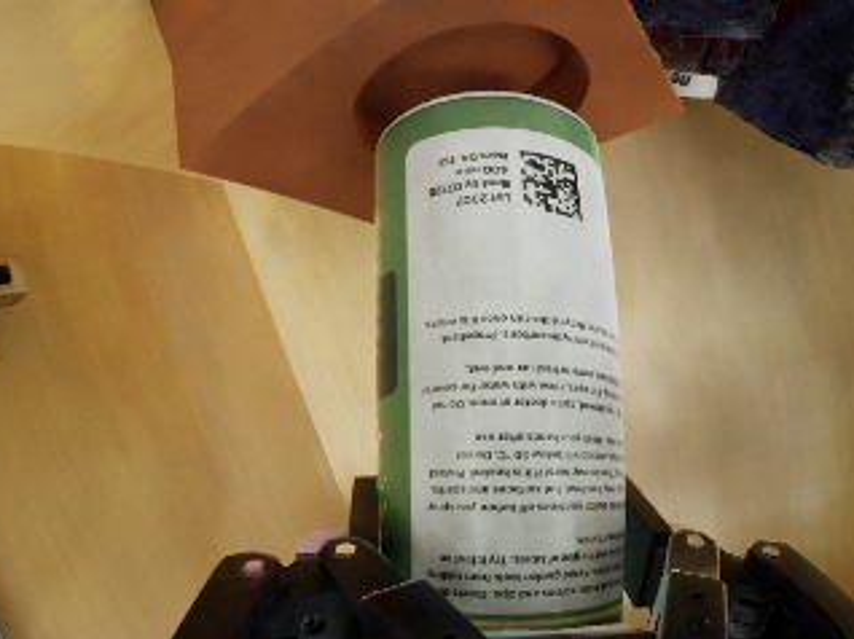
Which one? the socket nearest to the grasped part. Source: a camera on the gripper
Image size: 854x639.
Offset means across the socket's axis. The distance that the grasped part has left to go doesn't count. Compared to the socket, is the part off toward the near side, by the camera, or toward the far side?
Toward the far side, 14.3 mm.
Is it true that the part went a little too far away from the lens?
Yes
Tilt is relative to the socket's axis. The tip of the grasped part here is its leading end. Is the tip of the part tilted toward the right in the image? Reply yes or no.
yes
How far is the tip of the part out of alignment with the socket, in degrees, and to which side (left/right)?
11 degrees, right
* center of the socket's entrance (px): x=473, y=103
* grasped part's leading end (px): x=486, y=151
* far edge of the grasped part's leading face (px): x=501, y=198
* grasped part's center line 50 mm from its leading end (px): x=495, y=306
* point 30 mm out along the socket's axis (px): x=502, y=190
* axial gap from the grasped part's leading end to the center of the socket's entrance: 8.3 mm
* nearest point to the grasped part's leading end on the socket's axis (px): x=481, y=126
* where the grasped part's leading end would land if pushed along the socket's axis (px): x=479, y=129
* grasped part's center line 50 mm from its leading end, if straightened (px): x=532, y=303
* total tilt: 11 degrees
